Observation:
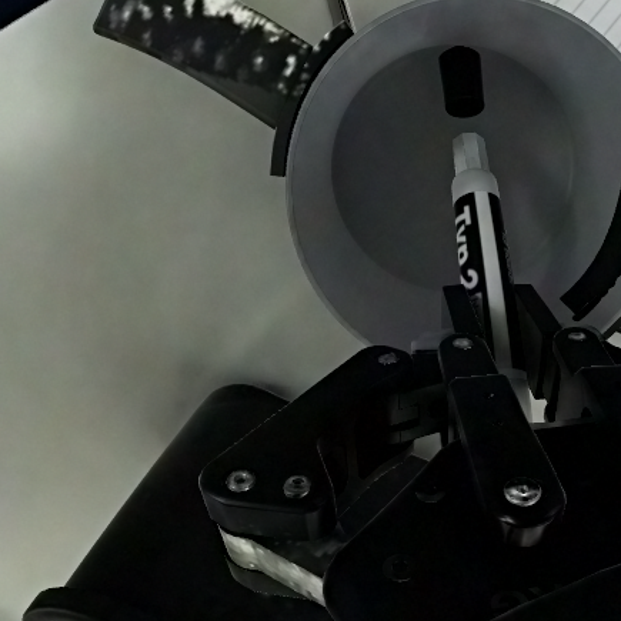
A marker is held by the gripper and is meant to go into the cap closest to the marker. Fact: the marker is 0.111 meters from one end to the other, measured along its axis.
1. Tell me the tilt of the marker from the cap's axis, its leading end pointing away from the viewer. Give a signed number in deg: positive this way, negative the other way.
13
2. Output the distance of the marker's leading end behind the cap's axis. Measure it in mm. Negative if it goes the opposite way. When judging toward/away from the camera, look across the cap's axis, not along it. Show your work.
Leading end at [468, 143], cap at [465, 107]
Gap along the axis ≈ 14.6 mm
Pushed straight in, it lands at [464, 112]
Its miss has a component of 5.1 px away from the viewer
Scale that way ≈ 1.37 px/mm
Offset = 5.1 / 1.37 = 3.7 mm
Answer: 3.7
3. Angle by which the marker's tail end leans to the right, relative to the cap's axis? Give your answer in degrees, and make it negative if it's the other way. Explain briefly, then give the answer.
Leading end at [468, 143]
50 mm back along its center line: [483, 252]
If it were straight, that would be at [478, 265]
The difference has a component of 5.8 px to the right
At about 2.87 px/mm, that's 5.8 / 2.87 = 2.0 mm
Its tail end leans asin(2.0 / 50) = 2° that way, so its leading end points to the left
Answer: 2
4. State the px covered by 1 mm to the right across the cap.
2.5
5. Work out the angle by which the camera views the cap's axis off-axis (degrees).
56°
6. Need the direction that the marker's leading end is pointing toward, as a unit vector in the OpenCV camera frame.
[-0.03, -0.88, 0.46]
